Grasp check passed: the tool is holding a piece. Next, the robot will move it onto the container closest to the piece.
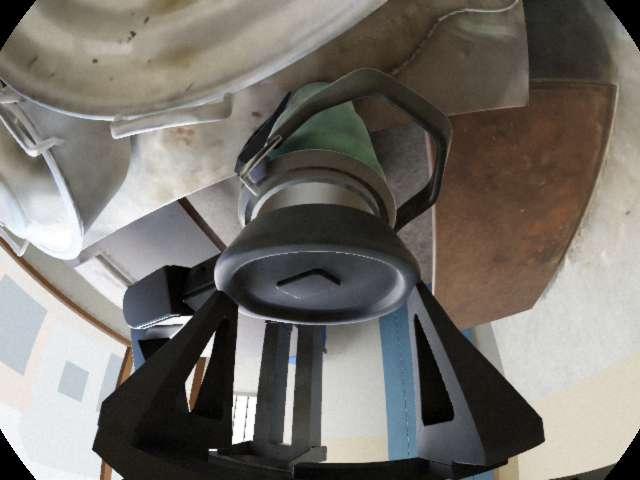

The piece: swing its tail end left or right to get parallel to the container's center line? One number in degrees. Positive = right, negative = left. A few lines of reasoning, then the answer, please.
Leading end at (314, 258)
10 mm back along its center line: (314, 278)
If it were straight, that would be at (313, 276)
The difference has a component of 0.5 px right
At about 2.3 px/mm, that's 0.5 / 2.3 = 0.2 mm
Its tail end leans asin(0.2 / 10) = 1° that way, so its leading end points left
Answer: -1
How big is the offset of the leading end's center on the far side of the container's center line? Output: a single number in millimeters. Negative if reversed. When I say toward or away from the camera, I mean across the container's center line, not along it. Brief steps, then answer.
Leading end at (314, 258), container at (315, 234)
Gap along the axis ≈ 19.6 mm
Pushed straight on, it lands at (316, 228)
Its miss has a component of 5.2 px towards the camera
Scale that way ≈ 1.37 px/mm
Offset = 5.2 / 1.37 = 3.8 mm
Answer: -3.8
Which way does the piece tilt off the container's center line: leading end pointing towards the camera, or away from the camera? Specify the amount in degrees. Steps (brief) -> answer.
If it were straight, the piece would be seen about 51° from end-on
It's seen about 60° from end-on
Its tail end leans 60 - 51 = 9° away from the camera, so its leading end points towards the camera
Answer: towards, 9 deg
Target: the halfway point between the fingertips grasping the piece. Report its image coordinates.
(318, 288)
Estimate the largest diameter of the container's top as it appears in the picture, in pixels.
131 px
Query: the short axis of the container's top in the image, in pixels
94 px
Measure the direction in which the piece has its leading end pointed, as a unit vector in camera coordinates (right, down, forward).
[0.01, -0.82, 0.57]
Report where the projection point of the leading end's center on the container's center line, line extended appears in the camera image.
(314, 263)
